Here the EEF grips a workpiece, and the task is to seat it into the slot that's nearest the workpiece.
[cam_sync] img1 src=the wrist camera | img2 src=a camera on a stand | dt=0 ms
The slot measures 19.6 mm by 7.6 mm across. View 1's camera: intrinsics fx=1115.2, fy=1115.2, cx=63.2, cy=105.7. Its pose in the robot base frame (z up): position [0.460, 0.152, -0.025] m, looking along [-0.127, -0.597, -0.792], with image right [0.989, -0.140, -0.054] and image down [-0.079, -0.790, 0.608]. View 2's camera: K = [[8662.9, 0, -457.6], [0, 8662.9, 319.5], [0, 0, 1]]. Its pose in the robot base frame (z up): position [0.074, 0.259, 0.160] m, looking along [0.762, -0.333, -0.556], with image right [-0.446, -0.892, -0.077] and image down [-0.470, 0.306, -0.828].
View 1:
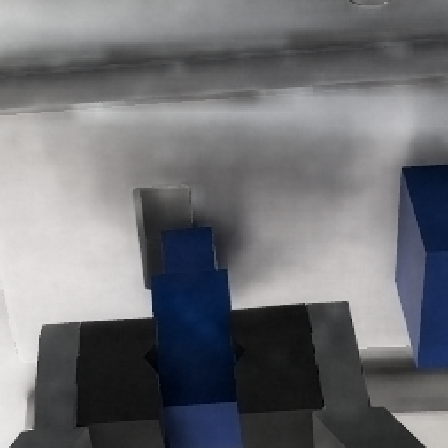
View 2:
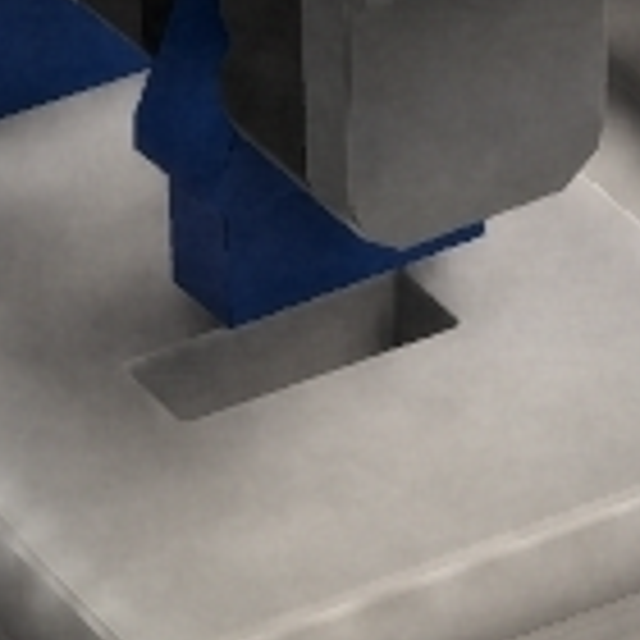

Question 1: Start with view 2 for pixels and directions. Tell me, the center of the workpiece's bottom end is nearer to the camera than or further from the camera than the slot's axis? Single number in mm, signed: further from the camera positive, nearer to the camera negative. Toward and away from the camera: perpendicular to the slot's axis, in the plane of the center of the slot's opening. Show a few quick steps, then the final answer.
View 2: leading end at (329, 257), slot at (291, 342)
View 1: leading end at (193, 276), slot at (166, 239)
Let g be the gap along the axis, d the offset away from view 2's camera, and s the offset to the right in view 2
s ≈ 2.5 mm
In view 2 it looks 5.1 mm out along the axis: 0.83 g + 0.56 d = 5.1
In view 1 it looks 3.6 mm across the axis (right is positive): 0.9 d - 0.44 s = 3.6
Solving: g = 2.6 mm, d = 5.2 mm
Answer: 5.2
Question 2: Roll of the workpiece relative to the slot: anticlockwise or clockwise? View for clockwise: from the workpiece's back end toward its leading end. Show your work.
Across its leading end, its midline runs from (200, 305) to (456, 210)
Matched to the slot, that would run from (198, 302) to (458, 212)
So it's rolled about 2° anticlockwise
Answer: anticlockwise
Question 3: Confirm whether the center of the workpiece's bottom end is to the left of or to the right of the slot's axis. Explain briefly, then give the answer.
Leading end at (329, 257), slot at (291, 342)
Gap along the axis ≈ 2.7 mm
Pushed straight in, it lands at (330, 294)
Its miss has a component of 40.4 px to the right
Scale that way ≈ 16.48 px/mm
Offset = 40.4 / 16.48 = 2.5 mm
Answer: right
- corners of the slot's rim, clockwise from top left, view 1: (132, 188), (189, 185), (199, 287), (146, 290)
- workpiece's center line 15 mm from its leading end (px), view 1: (199, 362)
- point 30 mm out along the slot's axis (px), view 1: (171, 420)
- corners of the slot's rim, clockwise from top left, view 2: (120, 362), (397, 264), (462, 322), (183, 422)
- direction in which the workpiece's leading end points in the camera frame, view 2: [0.07, 0.83, 0.55]
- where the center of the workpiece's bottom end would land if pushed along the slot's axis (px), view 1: (193, 262)
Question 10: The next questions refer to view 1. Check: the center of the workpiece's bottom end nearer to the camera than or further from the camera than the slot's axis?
further
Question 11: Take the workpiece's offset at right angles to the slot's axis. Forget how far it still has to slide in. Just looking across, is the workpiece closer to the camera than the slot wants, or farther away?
farther away
